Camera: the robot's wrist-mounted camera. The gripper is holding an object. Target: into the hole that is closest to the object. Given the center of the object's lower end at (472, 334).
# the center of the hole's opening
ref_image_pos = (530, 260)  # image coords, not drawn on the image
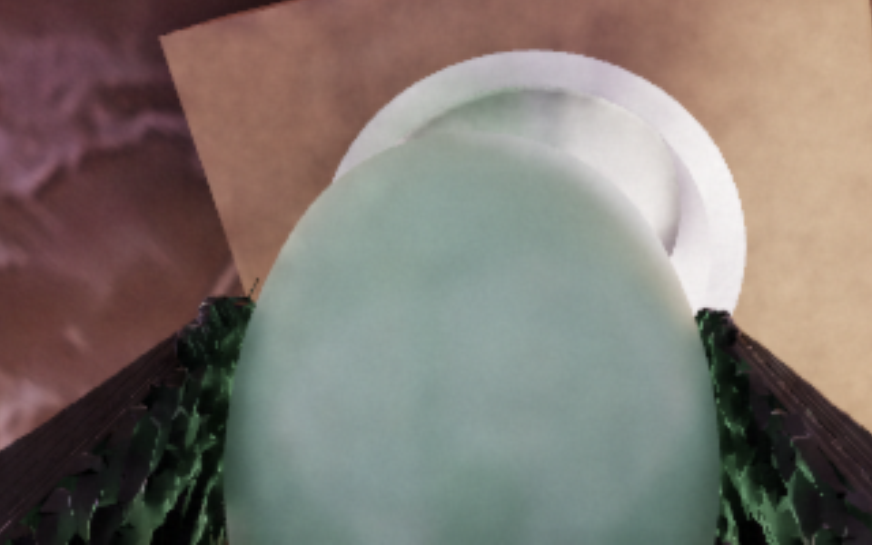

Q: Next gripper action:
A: Tilt the object's back end 5° away from the viewer, pivoting on its leading end. Shift the object 9.9 mm to the right. Then guide it straight in.
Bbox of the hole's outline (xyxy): [353, 85, 710, 416]
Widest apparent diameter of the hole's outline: 358 px
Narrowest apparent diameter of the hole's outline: 329 px
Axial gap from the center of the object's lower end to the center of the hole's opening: 27.9 mm
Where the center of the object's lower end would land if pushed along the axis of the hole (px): (475, 254)
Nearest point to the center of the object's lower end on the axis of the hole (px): (540, 342)
